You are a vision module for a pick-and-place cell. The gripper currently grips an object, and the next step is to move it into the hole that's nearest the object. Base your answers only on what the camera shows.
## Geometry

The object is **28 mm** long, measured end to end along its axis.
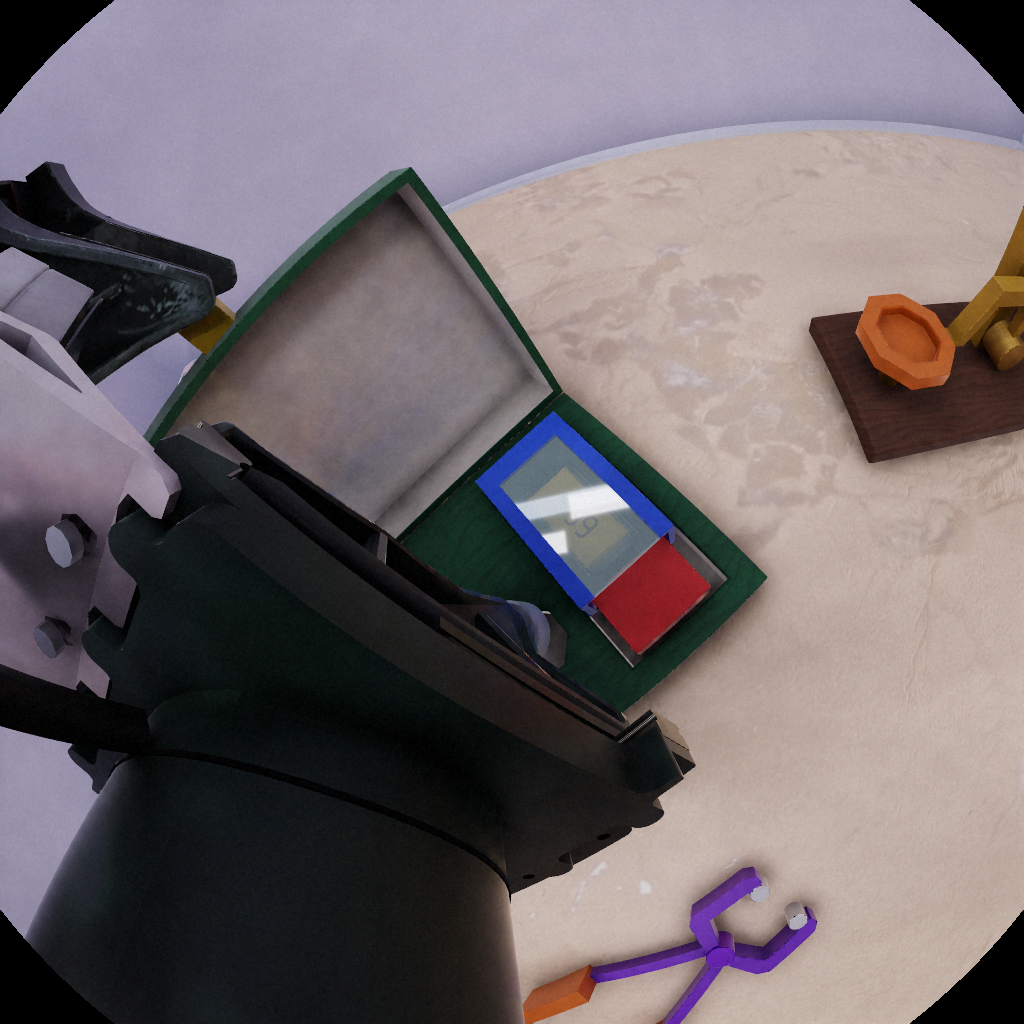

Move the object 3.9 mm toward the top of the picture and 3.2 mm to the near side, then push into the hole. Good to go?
Not yet. That move goes the wrong way. Tilt the object's back end 6.2° toward the top of the picture and 5.6° to the near side, pivoting on its leading end. Shift the object 3.9 mm toward the bottom of the picture and 3.2 mm to the near side. Then guide it straight in.
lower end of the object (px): (521,634)
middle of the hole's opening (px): (530,645)
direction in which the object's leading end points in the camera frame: [0.47, 0.23, 0.85]
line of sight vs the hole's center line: 19.6°
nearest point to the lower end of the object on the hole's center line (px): (526,645)
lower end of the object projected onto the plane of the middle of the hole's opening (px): (524,635)
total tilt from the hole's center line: 8.3°
